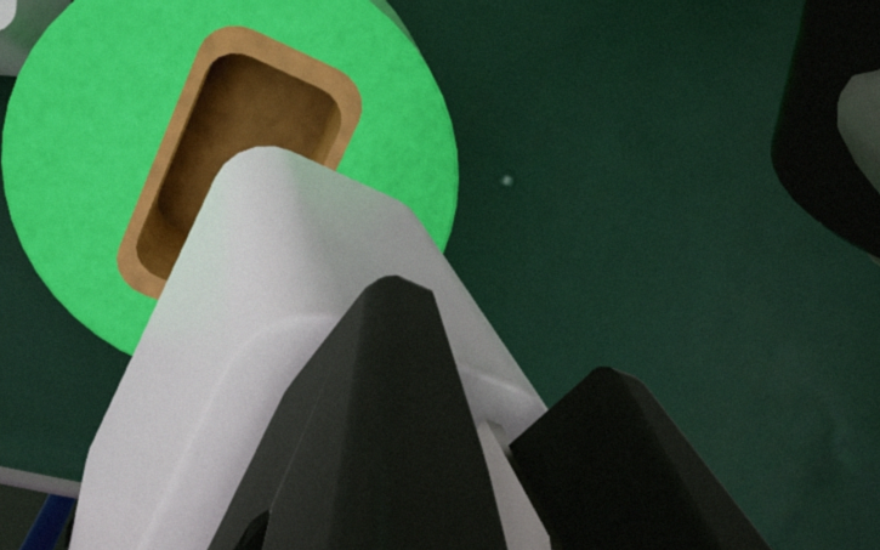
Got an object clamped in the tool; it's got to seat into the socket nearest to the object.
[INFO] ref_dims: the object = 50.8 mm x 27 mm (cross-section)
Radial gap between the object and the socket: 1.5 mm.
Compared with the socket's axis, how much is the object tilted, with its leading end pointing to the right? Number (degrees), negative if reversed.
-6
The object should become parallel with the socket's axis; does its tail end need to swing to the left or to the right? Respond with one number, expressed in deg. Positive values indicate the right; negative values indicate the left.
-6
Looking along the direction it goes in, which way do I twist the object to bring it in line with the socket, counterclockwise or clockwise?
Twist it 2° counterclockwise.
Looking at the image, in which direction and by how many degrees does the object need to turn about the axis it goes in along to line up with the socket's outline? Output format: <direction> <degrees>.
counterclockwise 2
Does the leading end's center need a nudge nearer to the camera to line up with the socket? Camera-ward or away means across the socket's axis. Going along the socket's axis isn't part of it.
no
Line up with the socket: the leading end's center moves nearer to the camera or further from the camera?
further
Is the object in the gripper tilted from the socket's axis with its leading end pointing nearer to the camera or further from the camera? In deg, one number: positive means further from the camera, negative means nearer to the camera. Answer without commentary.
3
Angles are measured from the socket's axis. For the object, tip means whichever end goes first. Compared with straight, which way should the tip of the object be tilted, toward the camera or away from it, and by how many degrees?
Toward the camera, 3°
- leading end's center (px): (255,355)
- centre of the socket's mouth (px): (237,185)
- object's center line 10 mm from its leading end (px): (259,392)
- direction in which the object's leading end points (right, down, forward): [-0.23, -0.36, 0.90]
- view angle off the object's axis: 25°
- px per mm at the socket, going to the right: 4.7
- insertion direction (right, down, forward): [-0.13, -0.39, 0.91]
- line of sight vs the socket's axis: 18°
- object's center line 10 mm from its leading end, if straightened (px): (250,395)
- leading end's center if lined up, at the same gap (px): (182,418)
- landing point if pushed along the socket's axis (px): (280,147)
